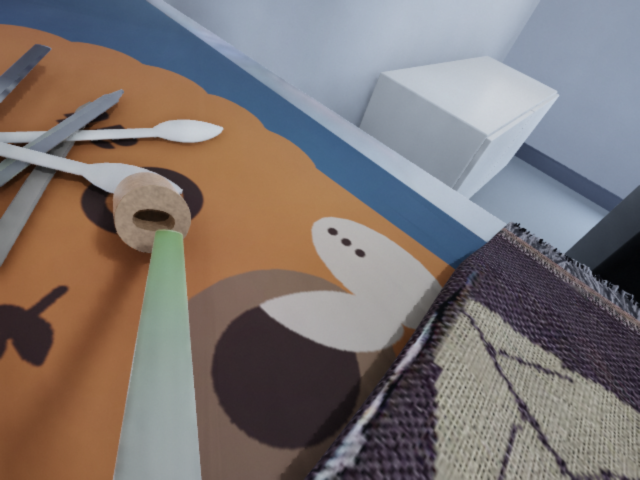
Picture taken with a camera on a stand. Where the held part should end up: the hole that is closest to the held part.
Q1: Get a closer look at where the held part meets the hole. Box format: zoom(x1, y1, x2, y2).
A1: zoom(100, 180, 200, 280)
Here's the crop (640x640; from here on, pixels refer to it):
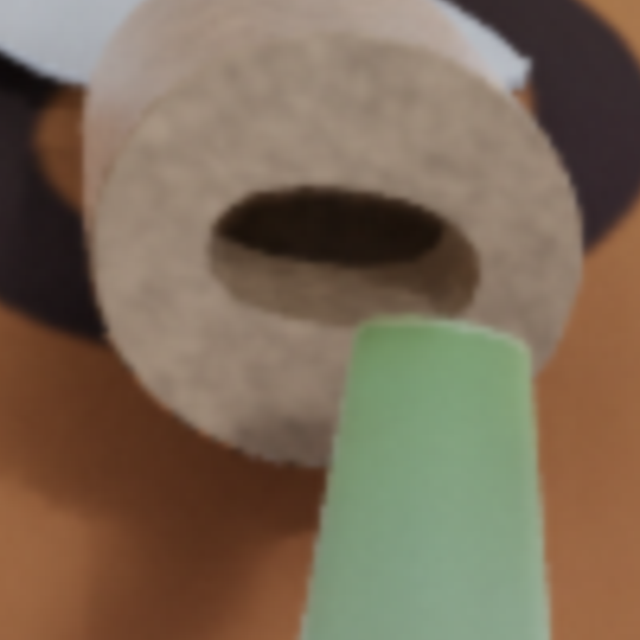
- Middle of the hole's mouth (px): x=348, y=258
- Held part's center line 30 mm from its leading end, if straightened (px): x=544, y=551
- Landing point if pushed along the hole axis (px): x=401, y=253

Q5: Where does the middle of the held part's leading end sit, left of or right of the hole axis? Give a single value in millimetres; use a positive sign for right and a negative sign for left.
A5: 3

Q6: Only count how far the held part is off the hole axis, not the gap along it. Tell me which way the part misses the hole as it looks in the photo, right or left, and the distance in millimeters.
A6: Right, 3 millimeters

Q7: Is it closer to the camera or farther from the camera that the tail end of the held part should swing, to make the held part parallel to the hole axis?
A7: Farther

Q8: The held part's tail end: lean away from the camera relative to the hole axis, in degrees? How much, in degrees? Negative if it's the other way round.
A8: -4

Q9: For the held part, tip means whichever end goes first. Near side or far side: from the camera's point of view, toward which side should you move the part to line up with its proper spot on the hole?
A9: Near side

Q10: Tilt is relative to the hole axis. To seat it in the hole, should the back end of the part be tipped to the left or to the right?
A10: right

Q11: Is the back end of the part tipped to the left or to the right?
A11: left
